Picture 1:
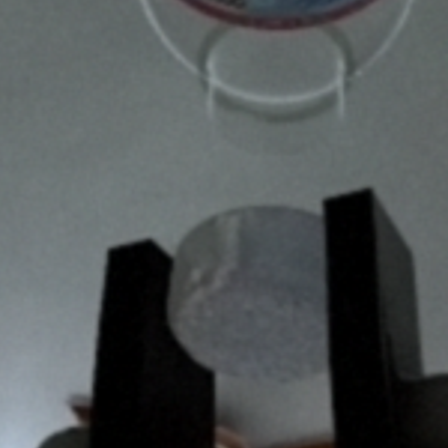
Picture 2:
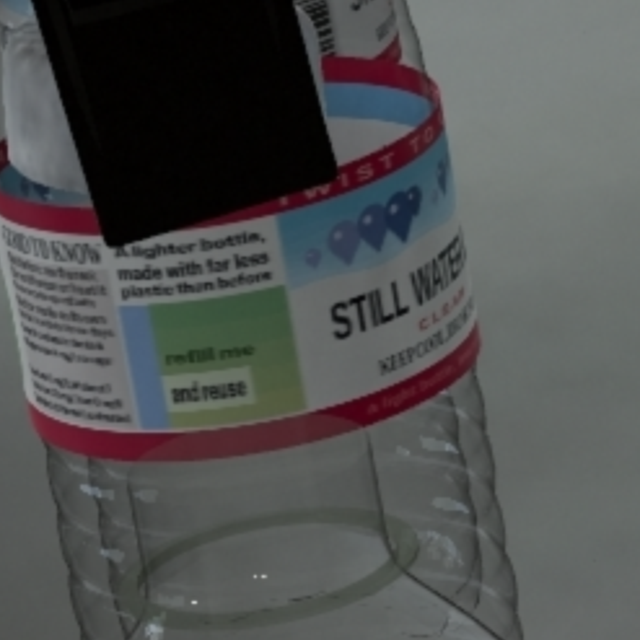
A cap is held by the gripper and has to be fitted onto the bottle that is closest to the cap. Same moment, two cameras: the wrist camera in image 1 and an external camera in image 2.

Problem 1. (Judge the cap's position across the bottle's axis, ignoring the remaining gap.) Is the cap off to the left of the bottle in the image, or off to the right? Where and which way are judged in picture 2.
It's off to the left.

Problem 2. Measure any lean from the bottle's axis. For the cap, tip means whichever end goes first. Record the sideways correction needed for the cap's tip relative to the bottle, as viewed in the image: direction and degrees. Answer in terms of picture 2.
Right, 6°

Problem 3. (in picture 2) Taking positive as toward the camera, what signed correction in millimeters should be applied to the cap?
+1.1 mm

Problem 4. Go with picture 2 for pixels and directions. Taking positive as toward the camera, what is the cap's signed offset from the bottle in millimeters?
-1.1 mm

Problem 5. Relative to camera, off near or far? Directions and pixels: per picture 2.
Far
